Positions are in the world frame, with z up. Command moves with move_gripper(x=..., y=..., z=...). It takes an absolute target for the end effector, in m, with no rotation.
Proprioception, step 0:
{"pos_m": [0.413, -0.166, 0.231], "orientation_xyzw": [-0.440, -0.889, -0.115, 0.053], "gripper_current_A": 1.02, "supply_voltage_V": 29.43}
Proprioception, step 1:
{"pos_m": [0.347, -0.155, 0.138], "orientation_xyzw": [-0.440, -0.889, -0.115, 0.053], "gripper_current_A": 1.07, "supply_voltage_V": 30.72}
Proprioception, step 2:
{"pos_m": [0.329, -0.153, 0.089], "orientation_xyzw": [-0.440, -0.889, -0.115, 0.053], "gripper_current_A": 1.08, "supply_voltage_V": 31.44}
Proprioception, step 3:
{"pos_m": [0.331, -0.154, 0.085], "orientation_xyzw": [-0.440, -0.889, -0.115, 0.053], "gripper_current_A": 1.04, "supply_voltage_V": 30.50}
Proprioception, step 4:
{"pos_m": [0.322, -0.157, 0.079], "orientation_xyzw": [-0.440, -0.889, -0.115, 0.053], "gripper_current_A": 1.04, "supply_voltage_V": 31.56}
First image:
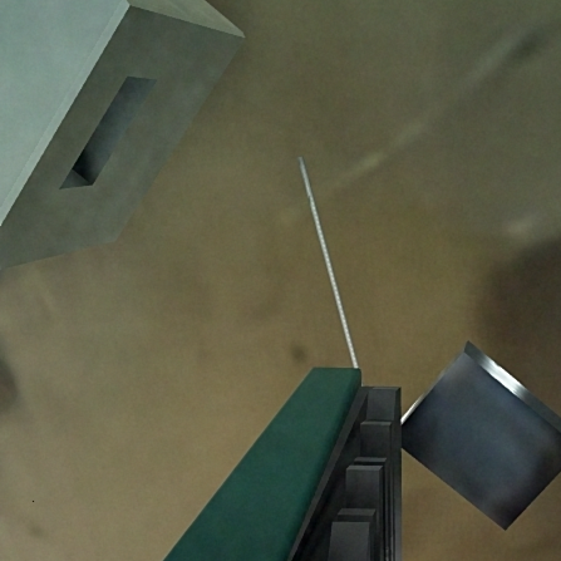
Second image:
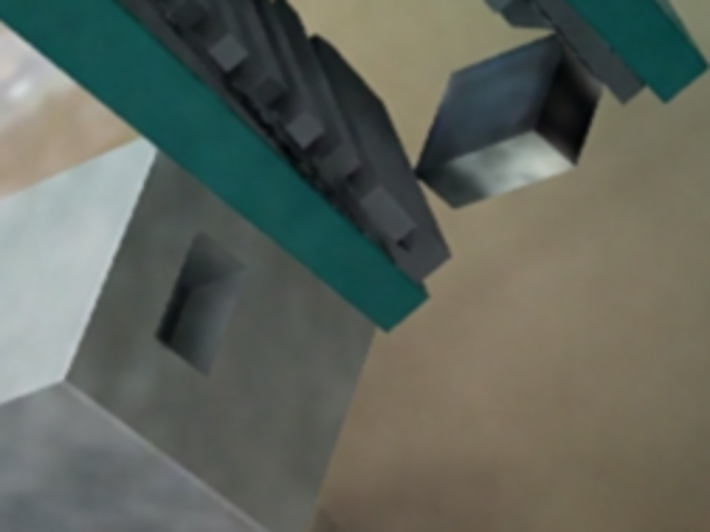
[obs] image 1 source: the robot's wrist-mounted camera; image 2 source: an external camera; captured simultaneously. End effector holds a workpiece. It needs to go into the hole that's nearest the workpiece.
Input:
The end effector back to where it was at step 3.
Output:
move_gripper(x=0.331, y=-0.154, z=0.085)
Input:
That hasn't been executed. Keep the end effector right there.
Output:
move_gripper(x=0.322, y=-0.157, z=0.079)
